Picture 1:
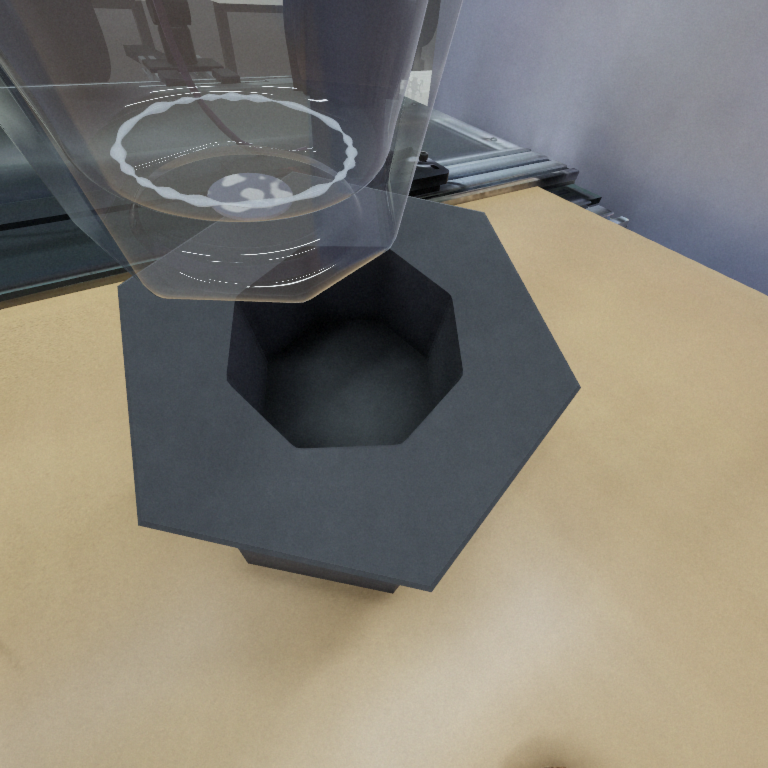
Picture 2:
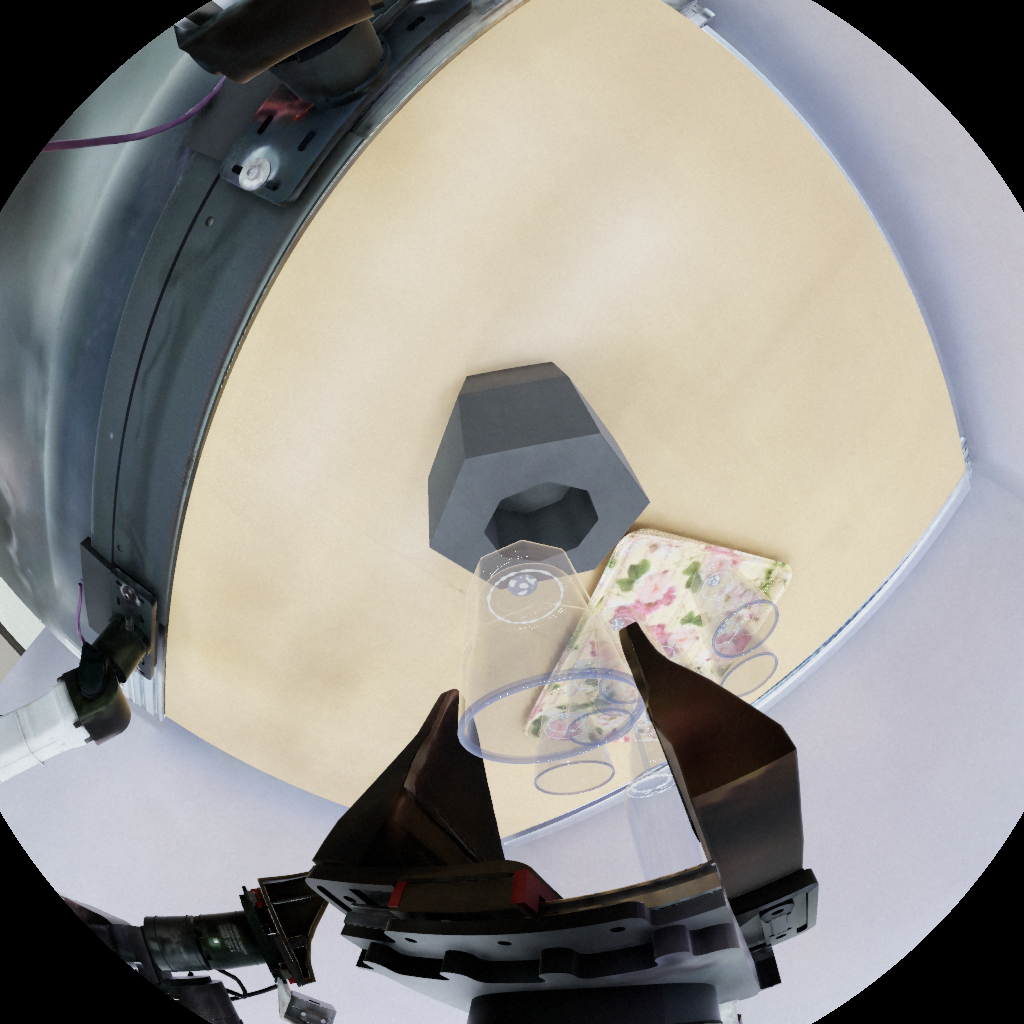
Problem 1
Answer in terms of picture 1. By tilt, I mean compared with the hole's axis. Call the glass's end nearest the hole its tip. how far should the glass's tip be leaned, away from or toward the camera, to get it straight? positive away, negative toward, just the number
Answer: +11.0°
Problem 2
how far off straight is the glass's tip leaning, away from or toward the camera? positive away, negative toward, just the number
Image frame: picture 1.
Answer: -11.0°
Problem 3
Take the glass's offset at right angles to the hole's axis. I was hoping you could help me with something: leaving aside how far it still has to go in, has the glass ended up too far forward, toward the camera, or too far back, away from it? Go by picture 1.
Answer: back
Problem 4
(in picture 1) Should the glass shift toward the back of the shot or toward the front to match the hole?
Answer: Toward the front
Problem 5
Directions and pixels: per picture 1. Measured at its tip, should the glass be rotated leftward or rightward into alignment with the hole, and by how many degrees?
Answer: Rightward, 5.4°
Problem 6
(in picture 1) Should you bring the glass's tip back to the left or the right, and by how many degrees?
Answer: The right, 5.4°
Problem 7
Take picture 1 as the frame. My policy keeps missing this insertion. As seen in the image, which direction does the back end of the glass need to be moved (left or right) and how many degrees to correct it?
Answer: Left, 5.4 degrees
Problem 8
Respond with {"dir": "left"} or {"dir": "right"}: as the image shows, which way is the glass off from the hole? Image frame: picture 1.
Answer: {"dir": "left"}
